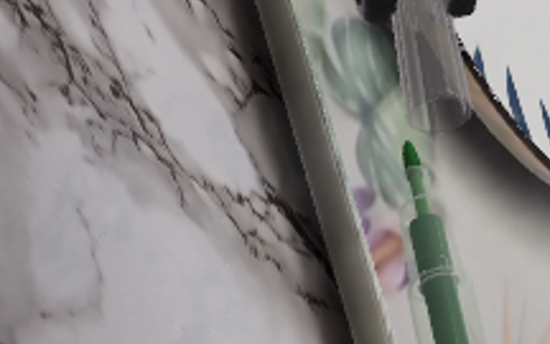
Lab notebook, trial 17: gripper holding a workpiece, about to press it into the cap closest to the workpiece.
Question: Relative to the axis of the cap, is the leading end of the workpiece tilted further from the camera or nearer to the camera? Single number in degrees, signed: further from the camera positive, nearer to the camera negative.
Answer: +2

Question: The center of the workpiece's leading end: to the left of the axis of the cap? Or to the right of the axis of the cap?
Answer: left

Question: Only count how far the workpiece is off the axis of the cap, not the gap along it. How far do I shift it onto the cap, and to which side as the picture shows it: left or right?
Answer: 5.6 mm to the right

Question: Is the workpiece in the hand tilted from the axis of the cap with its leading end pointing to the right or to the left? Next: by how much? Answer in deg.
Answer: 3° left

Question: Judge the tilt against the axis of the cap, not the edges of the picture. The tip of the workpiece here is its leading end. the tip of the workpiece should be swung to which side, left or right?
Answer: right

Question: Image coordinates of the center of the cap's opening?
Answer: [439, 114]

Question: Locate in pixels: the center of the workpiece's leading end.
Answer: [406, 140]

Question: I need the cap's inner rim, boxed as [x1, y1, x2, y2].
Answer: [412, 98, 466, 130]

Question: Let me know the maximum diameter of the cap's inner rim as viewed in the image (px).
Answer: 55

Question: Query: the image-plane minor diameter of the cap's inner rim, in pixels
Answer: 31

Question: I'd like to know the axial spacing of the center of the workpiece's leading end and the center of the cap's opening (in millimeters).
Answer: 3.6

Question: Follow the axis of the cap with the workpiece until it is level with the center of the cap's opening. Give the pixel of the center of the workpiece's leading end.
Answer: [403, 121]

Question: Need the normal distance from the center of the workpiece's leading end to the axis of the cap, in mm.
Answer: 5.6

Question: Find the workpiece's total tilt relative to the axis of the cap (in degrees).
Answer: 3
